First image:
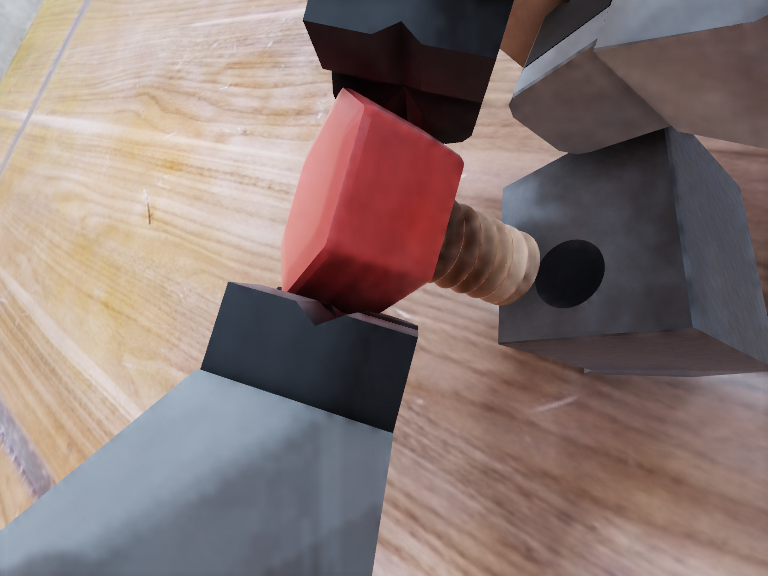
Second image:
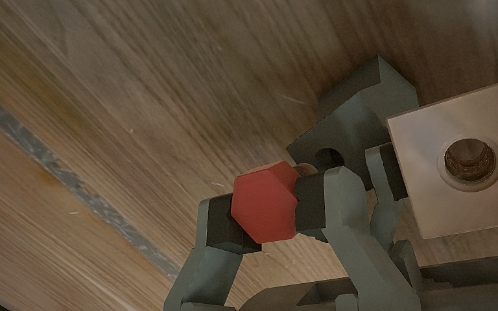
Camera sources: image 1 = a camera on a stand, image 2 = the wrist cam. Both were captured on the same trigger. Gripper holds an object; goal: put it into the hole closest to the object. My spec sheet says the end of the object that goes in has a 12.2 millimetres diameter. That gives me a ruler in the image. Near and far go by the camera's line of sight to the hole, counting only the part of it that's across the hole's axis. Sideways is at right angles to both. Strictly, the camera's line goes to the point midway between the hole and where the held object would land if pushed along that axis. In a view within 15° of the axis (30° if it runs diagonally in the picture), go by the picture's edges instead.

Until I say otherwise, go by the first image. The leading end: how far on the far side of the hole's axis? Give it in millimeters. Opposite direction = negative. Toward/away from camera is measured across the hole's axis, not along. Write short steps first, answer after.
The first image: leading end at (510, 269), hole at (567, 273)
The second image: leading end at (306, 178), hole at (328, 163)
Let g be the gap along the axis, d the offset away from the first image's camera, and s the offset downward in the first image
s ≈ 3.4 mm
In the first image it looks 7.4 mm out along the axis: 0.6 g + 0.8 d - 0.03 s = 7.4
In the second image it looks 9.6 mm out along the axis: 0.42 g - 0.54 d + 0.73 s = 9.6
Solving: g = 14.8 mm, d = -1.7 mm
=> -1.7
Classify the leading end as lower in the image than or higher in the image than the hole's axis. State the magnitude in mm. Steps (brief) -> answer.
Leading end at (510, 269), hole at (567, 273)
Gap along the axis ≈ 14.8 mm
Pushed straight in, it lands at (565, 293)
Its miss has a component of 19.1 px toward the bottom of the picture
Scale that way ≈ 5.69 px/mm
Offset = 19.1 / 5.69 = 3.4 mm
=> Lower, 3.4 mm
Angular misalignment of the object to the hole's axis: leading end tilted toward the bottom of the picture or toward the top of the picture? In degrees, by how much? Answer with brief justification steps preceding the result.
Leading end at (510, 269)
30 mm back along its center line: (339, 202)
If it were straight, that would be at (342, 196)
The difference has a component of 6.8 px toward the bottom of the picture
At about 8.48 px/mm, that's 6.8 / 8.48 = 0.8 mm
Its back end leans asin(0.8 / 30) = 2° that way, so its leading end points toward the top of the picture
=> Up, 2°
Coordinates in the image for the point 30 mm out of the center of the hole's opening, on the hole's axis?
(441, 212)
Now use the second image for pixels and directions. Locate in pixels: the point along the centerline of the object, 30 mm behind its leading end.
(267, 204)
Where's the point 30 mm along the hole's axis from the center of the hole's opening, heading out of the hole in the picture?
(298, 186)
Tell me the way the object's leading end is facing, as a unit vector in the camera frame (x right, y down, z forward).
[0.52, -0.23, 0.82]
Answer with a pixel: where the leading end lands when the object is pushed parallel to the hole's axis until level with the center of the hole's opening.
(320, 167)
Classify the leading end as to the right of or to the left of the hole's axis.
Left
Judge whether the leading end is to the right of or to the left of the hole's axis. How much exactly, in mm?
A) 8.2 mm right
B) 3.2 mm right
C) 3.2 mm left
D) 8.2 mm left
C
